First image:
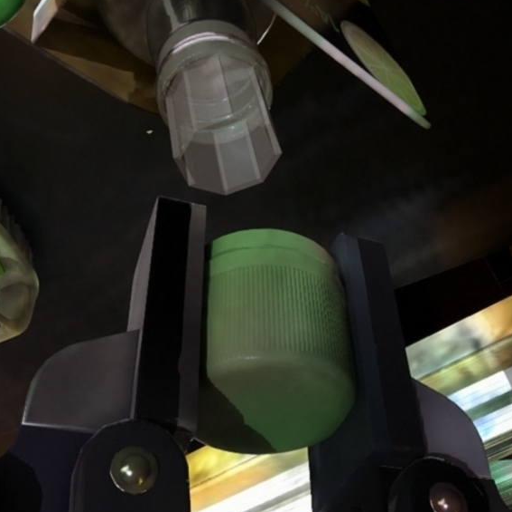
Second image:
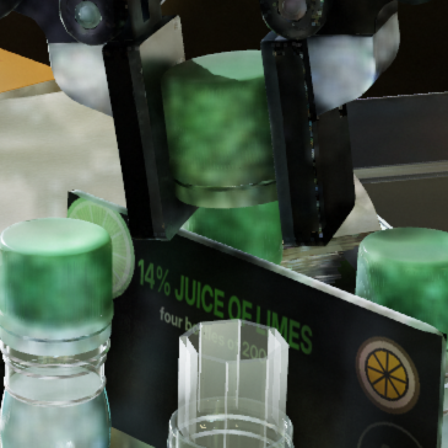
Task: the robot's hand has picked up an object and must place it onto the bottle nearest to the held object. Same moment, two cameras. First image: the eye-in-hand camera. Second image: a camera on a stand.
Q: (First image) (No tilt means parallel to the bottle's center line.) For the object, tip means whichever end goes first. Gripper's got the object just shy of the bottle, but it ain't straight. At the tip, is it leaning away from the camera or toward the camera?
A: Away
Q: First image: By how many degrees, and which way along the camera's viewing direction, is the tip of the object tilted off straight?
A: 3° away from the camera
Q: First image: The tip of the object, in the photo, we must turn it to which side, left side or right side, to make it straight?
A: left
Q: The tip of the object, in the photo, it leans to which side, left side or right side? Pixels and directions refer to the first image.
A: right
